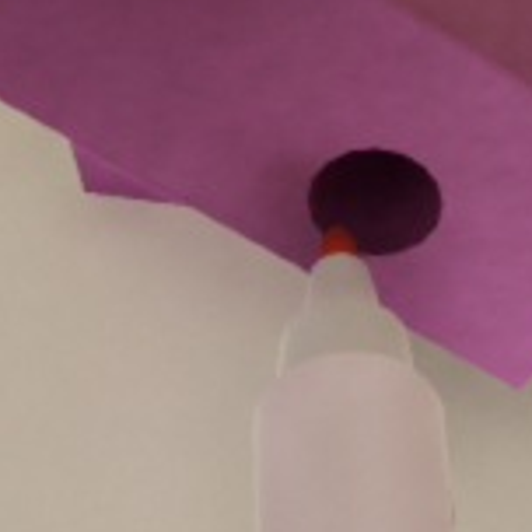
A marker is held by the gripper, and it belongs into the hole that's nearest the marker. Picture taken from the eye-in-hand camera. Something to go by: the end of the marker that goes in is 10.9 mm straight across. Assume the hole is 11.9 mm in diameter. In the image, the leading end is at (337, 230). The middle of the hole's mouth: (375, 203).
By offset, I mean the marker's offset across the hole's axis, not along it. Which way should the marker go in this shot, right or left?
It should go right.
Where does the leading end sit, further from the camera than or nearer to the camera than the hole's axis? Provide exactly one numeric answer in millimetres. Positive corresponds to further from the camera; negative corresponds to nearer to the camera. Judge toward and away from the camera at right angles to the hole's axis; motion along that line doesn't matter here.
0.6
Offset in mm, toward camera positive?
-0.6 mm
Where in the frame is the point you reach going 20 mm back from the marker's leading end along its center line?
(346, 388)
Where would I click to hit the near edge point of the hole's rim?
(380, 148)
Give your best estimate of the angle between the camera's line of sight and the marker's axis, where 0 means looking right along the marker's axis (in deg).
40
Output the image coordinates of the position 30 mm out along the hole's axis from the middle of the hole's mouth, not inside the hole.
(353, 437)
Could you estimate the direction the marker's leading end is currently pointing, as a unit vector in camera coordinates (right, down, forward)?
[-0.09, -0.64, 0.76]
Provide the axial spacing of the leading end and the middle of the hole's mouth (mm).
3.6
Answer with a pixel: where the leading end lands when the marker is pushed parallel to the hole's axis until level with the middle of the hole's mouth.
(339, 205)
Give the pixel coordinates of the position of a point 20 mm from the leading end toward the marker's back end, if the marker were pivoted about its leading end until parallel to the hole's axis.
(320, 384)
